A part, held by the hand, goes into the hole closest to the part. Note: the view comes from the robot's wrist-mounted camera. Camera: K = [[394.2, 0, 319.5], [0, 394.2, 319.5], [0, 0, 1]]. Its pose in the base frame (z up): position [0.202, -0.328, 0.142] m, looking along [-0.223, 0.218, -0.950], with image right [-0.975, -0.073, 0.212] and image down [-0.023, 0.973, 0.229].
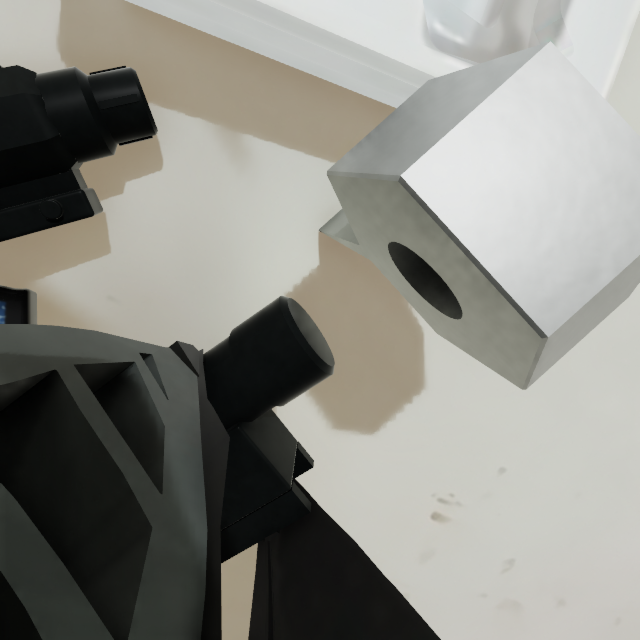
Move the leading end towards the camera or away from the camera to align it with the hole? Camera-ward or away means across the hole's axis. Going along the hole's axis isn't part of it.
away
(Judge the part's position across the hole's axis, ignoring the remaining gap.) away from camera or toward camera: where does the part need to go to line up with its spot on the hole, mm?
away from camera, 9 mm
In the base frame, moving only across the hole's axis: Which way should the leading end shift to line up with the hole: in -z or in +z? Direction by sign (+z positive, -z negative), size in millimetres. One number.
-6
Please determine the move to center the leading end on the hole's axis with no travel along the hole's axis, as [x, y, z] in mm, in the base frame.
[-7.0, 7.1, -5.6]
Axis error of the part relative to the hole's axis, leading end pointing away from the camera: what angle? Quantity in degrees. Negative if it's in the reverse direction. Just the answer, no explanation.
-10
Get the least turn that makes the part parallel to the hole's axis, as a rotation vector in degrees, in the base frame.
[9, -9, 4]
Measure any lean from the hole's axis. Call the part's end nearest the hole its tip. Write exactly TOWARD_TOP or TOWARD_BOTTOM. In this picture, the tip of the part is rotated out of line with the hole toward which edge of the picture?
TOWARD_BOTTOM
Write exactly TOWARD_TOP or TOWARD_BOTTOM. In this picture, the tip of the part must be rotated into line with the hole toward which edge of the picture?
TOWARD_TOP
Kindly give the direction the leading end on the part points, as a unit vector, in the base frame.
[-0.75, -0.63, 0.21]
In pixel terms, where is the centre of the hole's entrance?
(423, 281)
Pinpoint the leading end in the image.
(311, 331)
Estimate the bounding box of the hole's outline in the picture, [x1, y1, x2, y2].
[388, 241, 462, 319]
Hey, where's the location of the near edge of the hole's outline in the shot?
(436, 272)
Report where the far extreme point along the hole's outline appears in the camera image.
(413, 287)
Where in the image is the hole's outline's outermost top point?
(388, 243)
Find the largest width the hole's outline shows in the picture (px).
103 px
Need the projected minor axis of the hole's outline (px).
28 px
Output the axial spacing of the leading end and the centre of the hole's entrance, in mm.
24 mm
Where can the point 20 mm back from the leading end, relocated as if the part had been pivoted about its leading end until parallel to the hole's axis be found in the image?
(231, 404)
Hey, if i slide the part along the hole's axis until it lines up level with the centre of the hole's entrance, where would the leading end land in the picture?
(407, 245)
